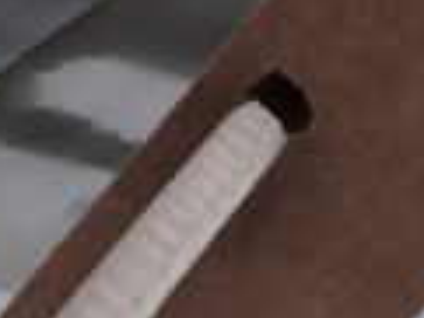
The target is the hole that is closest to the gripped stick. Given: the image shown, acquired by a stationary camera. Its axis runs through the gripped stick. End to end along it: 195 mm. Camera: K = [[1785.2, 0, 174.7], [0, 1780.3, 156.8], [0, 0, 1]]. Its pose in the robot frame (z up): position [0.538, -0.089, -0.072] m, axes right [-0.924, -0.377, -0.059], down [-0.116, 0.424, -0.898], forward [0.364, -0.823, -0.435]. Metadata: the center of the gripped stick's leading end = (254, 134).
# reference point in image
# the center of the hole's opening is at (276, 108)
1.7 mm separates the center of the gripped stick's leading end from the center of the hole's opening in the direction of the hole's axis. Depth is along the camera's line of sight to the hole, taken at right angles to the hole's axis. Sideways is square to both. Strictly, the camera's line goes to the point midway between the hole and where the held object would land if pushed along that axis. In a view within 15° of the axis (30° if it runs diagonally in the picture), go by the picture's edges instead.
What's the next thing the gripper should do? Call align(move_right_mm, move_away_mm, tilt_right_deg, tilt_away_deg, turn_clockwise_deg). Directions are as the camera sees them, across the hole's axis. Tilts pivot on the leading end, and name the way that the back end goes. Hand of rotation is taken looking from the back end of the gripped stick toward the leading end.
align(0.1, -3.1, 0, 0, 0)
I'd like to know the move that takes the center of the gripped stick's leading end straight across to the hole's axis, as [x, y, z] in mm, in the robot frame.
[-1.9, 0.0, 2.4]
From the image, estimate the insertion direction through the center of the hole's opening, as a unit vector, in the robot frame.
[0.00, -1.00, 0.00]
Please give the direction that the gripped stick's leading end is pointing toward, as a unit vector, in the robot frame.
[0.00, -1.00, 0.00]
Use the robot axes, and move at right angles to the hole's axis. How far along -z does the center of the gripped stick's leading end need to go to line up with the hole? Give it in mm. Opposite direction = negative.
-2.4
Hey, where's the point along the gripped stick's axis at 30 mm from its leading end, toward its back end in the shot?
(139, 273)
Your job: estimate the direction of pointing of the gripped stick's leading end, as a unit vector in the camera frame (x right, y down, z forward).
[0.38, -0.42, 0.82]
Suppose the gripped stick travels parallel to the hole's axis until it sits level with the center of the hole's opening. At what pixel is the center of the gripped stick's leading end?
(259, 127)
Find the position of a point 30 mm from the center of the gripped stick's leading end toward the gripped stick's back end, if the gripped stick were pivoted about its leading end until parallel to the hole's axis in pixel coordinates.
(139, 273)
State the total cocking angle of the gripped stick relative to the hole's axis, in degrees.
0 degrees
